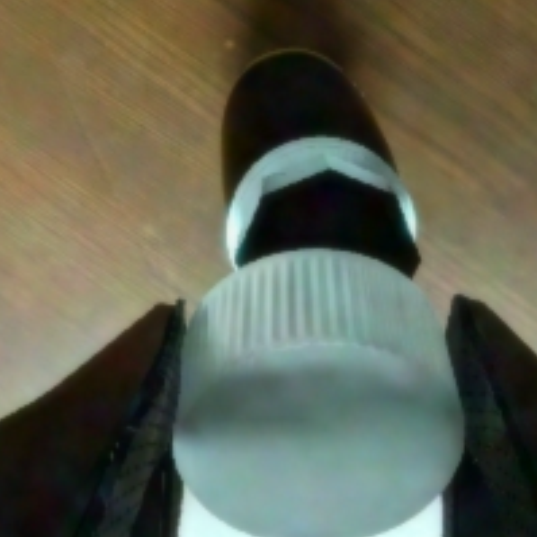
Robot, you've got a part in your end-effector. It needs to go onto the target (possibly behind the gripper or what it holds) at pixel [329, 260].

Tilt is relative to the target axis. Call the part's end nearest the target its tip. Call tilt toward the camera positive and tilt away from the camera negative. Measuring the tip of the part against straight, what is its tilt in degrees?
+14°

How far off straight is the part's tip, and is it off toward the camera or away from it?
14°, toward the camera

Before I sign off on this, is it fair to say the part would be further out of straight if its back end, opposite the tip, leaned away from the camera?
Yes

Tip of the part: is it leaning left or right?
Right.

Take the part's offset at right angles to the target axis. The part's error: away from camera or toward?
Away from the camera.

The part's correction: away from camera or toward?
Toward the camera.

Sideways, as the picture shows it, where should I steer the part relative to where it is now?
Further right

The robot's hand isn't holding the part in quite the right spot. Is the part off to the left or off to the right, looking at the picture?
It's off to the left.
